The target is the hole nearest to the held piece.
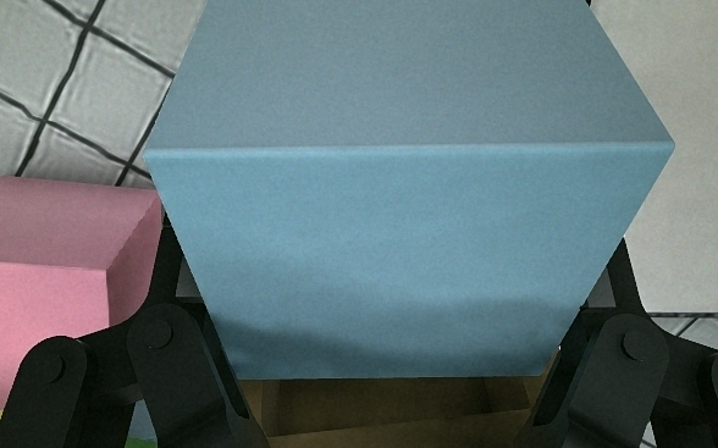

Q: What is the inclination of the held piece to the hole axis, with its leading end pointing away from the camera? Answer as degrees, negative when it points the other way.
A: -1
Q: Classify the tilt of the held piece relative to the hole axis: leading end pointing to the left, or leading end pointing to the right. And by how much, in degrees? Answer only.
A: 1° right
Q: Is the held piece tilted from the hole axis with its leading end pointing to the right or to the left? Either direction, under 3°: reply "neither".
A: neither
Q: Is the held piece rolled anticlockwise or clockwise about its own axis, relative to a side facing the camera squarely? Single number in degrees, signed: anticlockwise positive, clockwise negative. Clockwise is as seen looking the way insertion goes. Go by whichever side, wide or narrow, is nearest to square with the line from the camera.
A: +3
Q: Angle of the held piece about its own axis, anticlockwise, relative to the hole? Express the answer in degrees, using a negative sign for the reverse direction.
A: -6
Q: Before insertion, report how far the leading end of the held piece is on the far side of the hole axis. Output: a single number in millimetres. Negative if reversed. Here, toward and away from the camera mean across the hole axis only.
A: -3
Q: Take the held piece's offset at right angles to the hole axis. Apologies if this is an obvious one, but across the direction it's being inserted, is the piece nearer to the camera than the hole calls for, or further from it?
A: nearer
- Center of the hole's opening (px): (381, 304)
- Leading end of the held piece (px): (384, 257)
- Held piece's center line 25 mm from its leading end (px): (386, 195)
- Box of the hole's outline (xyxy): [260, 207, 532, 437]
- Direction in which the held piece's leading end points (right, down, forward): [0.02, 0.68, 0.73]
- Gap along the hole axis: 31 mm
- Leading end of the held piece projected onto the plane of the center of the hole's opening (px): (381, 313)
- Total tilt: 1°
